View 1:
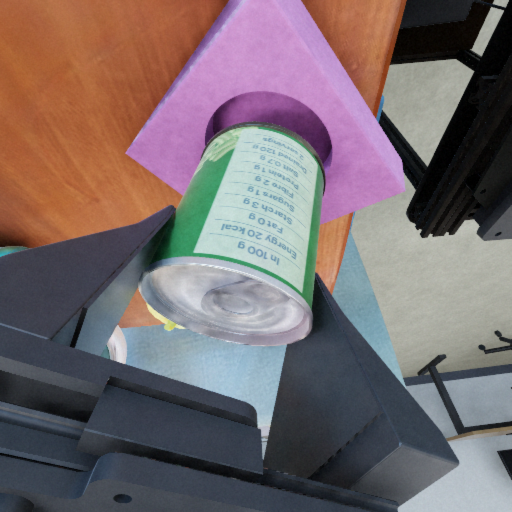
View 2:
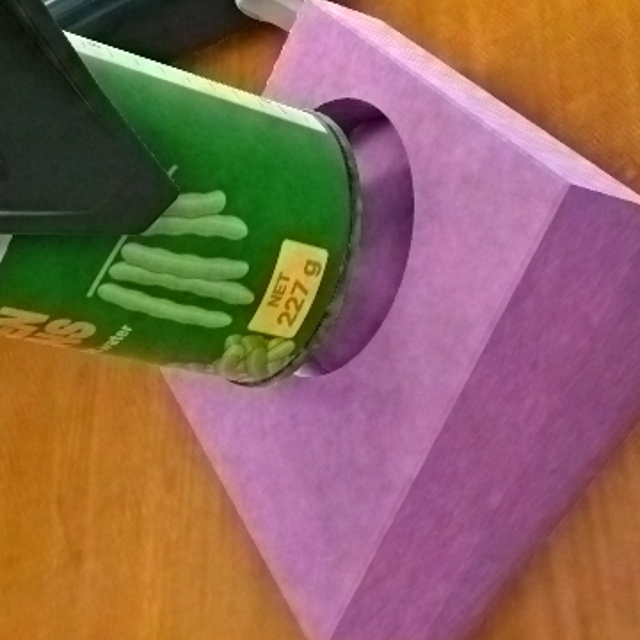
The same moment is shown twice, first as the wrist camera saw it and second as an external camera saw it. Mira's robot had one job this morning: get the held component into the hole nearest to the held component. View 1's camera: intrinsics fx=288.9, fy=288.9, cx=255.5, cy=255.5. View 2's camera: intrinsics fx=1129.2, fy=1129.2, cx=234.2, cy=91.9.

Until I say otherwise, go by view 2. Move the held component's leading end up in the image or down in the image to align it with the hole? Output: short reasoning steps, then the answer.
Leading end at [275, 245], hole at [320, 233]
Gap along the axis ≈ 13.9 mm
Pushed straight in, it lands at [320, 255]
Its miss has a component of 21.2 px down in the image
Scale that way ≈ 3.99 px/mm
Offset = 21.2 / 3.99 = 5.3 mm
So: up
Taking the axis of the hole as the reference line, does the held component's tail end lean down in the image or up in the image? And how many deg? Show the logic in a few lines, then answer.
Leading end at [275, 245]
20 mm back along its center line: [205, 227]
If it were straight, that would be at [205, 230]
The difference has a component of 3.1 px up in the image
At about 4.26 px/mm, that's 3.1 / 4.26 = 0.7 mm
Its tail end leans asin(0.7 / 20) = 2° that way, so its leading end points down in the image
So: up, 2 degrees
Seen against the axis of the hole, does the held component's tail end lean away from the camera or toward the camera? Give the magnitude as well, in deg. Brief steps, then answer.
If it were straight, the held component would be seen about 57° from end-on
It's seen about 58° from end-on
Its tail end leans 58 - 57 = 1° away from the camera, so its leading end points toward the camera
So: away, 1 degree
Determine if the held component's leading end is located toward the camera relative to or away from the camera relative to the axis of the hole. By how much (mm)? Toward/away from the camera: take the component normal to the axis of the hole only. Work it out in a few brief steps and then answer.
View 2: leading end at [275, 245], hole at [320, 233]
View 1: leading end at [261, 181], hole at [266, 156]
Let g be the gap along the axis, d the offset away from view 2's camera, and s the offset downward in view 2
s ≈ 5.3 mm
In view 2 it looks 10.2 mm out along the axis: 0.82 g + 0.58 d - 0.01 s = 10.2
In view 1 it looks 0.8 mm across the axis (right is positive): -0.98 d - 0.21 s = 0.8
Solving: g = 13.9 mm, d = -2.0 mm
So: toward, 2.0 mm
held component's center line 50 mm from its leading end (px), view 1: [241, 253]
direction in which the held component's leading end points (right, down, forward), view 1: [0.20, -0.80, 0.56]
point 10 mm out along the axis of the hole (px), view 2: [288, 226]
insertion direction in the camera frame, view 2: [0.84, 0.24, 0.49]
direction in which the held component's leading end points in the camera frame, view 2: [0.84, 0.28, 0.46]
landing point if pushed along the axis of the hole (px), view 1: [266, 164]
